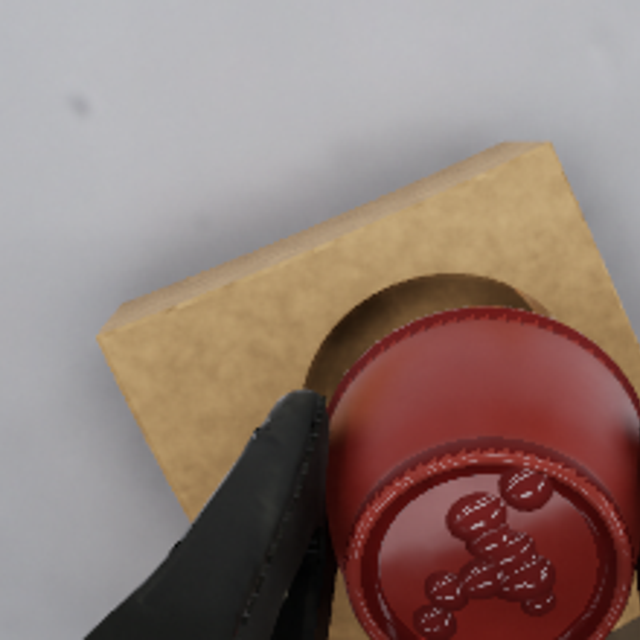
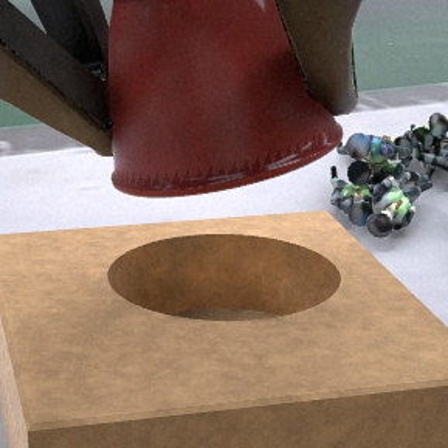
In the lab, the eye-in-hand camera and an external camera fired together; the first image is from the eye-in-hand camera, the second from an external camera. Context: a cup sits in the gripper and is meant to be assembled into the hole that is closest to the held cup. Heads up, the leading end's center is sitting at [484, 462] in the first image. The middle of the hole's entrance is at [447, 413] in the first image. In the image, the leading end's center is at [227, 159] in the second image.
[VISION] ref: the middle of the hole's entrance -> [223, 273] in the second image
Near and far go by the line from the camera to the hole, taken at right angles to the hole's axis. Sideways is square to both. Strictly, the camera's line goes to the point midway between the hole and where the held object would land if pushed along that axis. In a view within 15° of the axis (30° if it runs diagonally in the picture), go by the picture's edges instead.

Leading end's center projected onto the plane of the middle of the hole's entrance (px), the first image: [449, 414]

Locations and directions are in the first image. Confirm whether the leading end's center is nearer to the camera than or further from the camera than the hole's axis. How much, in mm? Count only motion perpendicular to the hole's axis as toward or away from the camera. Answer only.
0.3 mm further

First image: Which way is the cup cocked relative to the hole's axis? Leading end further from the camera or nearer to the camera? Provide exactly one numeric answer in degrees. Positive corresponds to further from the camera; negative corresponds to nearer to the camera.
+7

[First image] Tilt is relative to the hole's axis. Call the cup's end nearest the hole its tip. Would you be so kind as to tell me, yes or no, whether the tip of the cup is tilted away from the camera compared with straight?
Yes
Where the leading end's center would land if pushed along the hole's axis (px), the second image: [225, 274]
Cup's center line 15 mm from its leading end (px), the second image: [208, 68]
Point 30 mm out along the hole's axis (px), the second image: [227, 100]
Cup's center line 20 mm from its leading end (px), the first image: [487, 527]

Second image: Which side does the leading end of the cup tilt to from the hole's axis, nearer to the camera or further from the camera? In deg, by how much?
2 deg nearer

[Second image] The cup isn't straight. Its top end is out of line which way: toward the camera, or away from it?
away
